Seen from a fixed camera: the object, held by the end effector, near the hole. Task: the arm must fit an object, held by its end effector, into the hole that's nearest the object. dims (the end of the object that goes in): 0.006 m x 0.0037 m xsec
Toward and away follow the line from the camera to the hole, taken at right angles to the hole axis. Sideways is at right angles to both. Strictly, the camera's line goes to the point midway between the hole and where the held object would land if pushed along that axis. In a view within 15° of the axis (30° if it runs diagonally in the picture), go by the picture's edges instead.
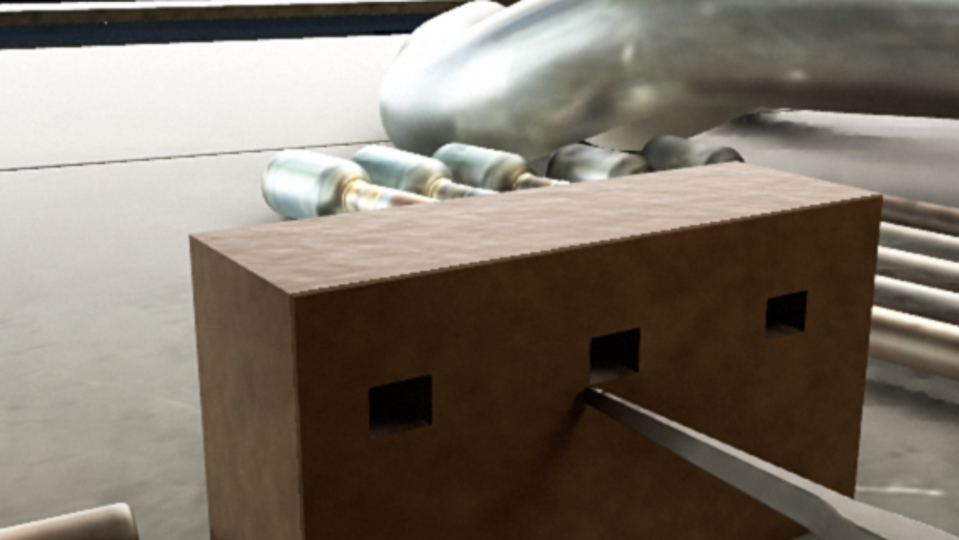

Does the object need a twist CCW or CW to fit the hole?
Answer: It needs a 21° twist CCW.

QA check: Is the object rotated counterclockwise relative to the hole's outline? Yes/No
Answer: No

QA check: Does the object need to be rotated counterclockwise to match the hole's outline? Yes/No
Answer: Yes

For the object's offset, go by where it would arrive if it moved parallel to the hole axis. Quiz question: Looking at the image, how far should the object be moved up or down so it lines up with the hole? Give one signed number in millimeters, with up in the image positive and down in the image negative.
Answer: +7.3 mm

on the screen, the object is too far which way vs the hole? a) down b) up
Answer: a

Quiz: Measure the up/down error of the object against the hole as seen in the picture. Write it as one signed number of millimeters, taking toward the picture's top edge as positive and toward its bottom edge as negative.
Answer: -7.3 mm

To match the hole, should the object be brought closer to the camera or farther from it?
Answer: Farther

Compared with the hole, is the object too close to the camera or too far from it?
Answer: Too close
